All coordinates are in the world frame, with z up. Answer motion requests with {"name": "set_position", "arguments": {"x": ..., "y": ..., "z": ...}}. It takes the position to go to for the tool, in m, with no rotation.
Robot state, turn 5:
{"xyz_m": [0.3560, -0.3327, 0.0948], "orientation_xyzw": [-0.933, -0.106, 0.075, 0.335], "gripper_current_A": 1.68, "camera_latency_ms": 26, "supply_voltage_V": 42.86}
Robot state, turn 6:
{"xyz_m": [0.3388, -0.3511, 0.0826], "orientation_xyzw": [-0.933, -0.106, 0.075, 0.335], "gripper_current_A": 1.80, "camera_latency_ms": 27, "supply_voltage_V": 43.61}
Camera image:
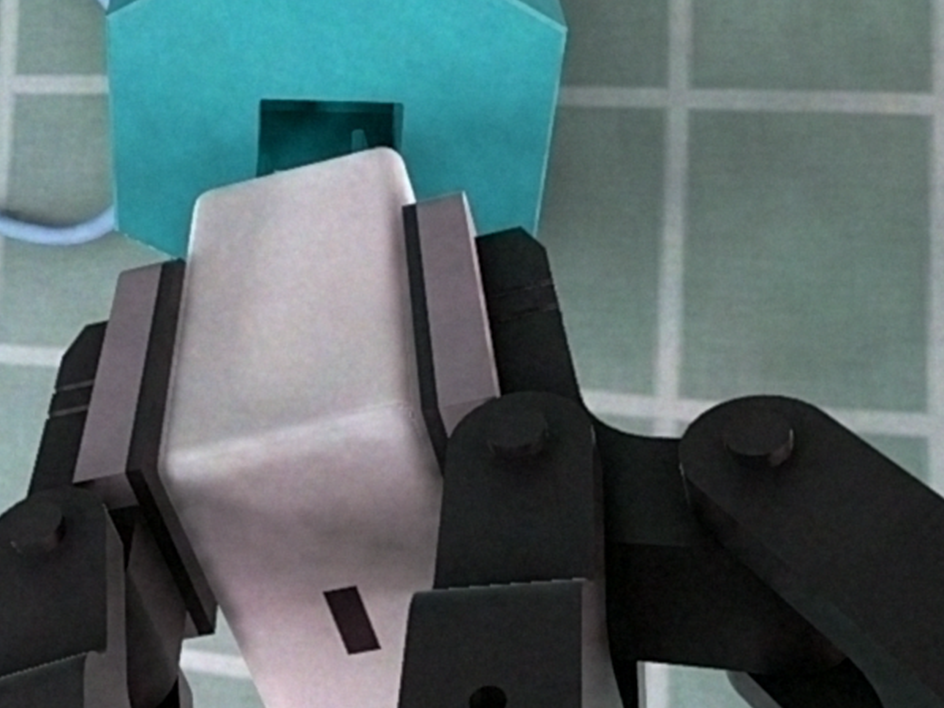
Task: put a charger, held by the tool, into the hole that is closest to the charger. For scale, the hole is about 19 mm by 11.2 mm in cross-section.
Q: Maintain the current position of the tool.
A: {"name": "set_position", "arguments": {"x": 0.3388, "y": -0.3511, "z": 0.0826}}
